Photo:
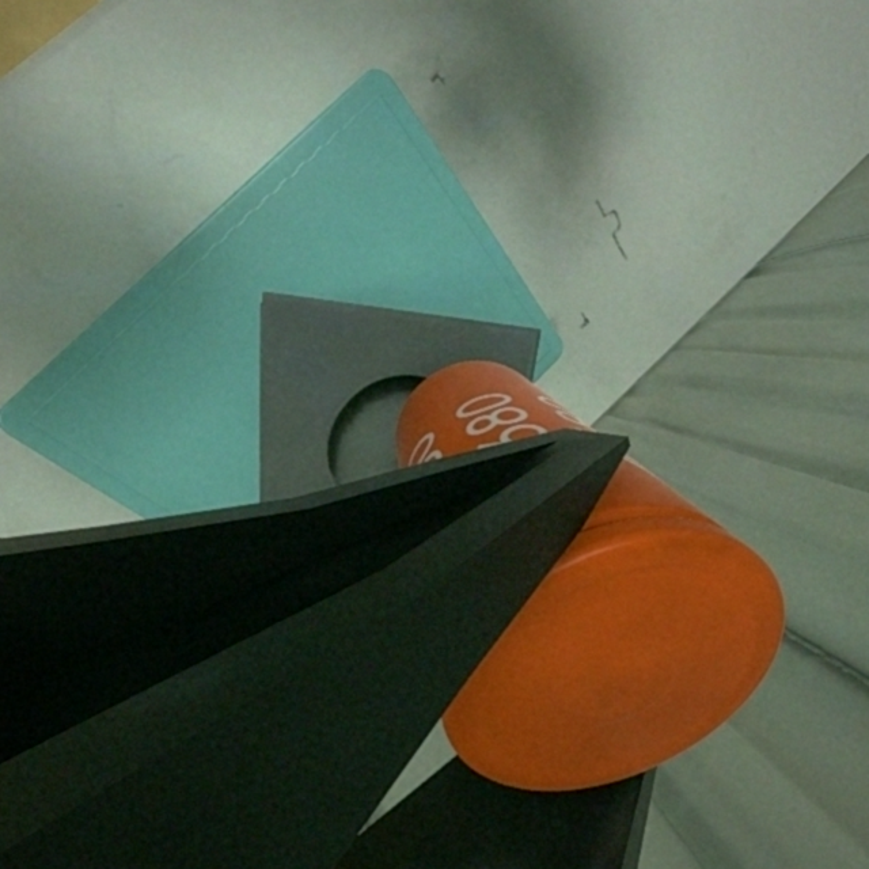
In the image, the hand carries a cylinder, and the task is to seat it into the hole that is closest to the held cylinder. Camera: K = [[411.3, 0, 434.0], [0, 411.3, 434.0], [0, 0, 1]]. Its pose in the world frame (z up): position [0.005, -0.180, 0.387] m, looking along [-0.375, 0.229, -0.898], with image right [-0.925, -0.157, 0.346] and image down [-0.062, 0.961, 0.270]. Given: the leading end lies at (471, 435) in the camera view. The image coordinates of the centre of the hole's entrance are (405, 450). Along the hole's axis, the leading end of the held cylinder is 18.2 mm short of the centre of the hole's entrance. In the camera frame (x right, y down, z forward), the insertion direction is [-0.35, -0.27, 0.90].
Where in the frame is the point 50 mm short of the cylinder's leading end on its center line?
(533, 538)

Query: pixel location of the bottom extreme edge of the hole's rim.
(407, 519)

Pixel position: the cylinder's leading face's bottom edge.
(467, 500)

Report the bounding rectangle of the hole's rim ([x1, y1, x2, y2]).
[329, 376, 473, 519]

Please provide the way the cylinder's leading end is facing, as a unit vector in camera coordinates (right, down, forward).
[-0.16, -0.39, 0.91]

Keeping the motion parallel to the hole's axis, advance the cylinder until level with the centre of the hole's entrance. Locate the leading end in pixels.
(448, 421)

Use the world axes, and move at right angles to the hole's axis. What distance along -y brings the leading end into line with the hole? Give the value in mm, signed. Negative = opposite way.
-11.4

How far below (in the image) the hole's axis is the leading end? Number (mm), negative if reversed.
-8.9

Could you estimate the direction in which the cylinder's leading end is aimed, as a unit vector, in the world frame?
[-0.17, -0.15, -0.97]

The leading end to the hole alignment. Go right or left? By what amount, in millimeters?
Left, 15.5 mm

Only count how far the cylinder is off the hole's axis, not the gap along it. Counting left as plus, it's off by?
-15.5 mm

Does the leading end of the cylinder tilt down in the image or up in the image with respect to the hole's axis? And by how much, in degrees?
Up, 7 degrees

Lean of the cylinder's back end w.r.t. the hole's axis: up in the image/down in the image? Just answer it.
Down

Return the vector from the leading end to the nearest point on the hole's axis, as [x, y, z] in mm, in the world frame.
[13.8, 11.4, 0.0]

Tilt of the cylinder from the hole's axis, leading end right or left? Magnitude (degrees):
Right, 11 degrees

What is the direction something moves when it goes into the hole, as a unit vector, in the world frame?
[0.00, 0.00, -1.00]
